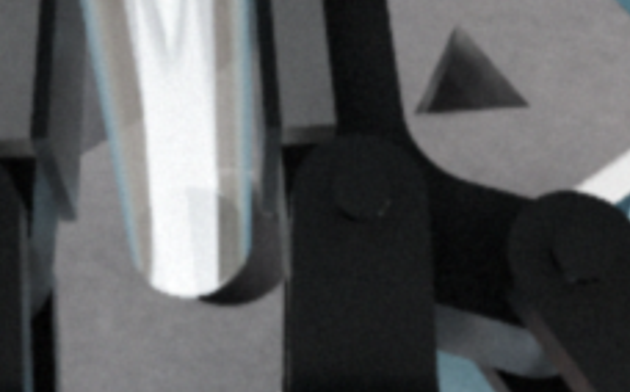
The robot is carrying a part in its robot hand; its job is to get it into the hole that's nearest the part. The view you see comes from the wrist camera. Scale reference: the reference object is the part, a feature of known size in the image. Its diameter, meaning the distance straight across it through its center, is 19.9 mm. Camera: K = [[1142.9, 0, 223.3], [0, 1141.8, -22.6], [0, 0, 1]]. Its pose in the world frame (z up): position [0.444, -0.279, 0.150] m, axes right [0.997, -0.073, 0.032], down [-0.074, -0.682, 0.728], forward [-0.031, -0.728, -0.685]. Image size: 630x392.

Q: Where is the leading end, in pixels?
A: [190, 239]

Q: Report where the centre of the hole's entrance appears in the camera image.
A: [228, 235]

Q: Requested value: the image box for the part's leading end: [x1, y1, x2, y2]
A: [130, 184, 251, 297]

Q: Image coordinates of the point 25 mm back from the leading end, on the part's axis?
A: [183, 165]

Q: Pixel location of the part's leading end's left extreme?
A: [130, 252]

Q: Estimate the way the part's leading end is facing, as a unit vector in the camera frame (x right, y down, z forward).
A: [0.02, 0.61, 0.79]

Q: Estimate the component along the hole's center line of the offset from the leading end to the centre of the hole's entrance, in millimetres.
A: 7.8

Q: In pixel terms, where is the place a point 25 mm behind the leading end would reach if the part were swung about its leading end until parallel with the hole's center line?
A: [175, 187]

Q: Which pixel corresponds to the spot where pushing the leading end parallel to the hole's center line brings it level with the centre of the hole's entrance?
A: [194, 252]

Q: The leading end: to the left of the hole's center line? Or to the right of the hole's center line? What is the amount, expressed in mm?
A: 6.4 mm left

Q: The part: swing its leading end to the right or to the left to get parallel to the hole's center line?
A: Right

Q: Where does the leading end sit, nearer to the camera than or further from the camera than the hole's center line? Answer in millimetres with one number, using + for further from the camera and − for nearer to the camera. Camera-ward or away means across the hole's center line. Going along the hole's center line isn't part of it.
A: -1.4

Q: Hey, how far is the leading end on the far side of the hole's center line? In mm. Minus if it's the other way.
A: -1.4

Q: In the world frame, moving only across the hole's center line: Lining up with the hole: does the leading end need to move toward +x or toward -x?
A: +x

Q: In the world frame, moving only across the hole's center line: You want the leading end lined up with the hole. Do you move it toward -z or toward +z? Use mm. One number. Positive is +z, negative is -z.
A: -2.5

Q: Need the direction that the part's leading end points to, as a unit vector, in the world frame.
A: [-0.05, -0.99, -0.09]

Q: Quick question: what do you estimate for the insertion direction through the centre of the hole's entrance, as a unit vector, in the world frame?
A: [0.00, -0.97, -0.23]

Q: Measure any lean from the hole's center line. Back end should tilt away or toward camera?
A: toward

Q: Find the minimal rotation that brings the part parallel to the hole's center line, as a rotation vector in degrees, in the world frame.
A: [8, -1, 3]

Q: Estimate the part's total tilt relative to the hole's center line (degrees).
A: 8
